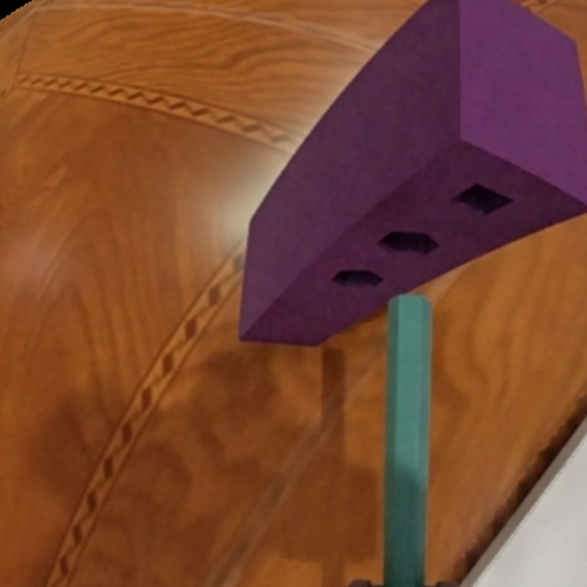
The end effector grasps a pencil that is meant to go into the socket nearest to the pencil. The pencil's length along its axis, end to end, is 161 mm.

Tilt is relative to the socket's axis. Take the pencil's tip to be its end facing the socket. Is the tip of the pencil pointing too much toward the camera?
Yes
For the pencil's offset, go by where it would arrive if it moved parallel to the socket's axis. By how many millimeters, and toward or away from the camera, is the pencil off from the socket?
2.1 mm toward the camera.
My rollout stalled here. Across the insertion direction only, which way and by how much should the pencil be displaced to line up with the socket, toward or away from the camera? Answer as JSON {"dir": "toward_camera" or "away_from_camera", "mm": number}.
{"dir": "away_from_camera", "mm": 2.1}
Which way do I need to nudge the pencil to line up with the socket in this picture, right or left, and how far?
Left, 0.8 mm
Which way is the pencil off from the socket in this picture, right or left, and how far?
Right, 0.8 mm
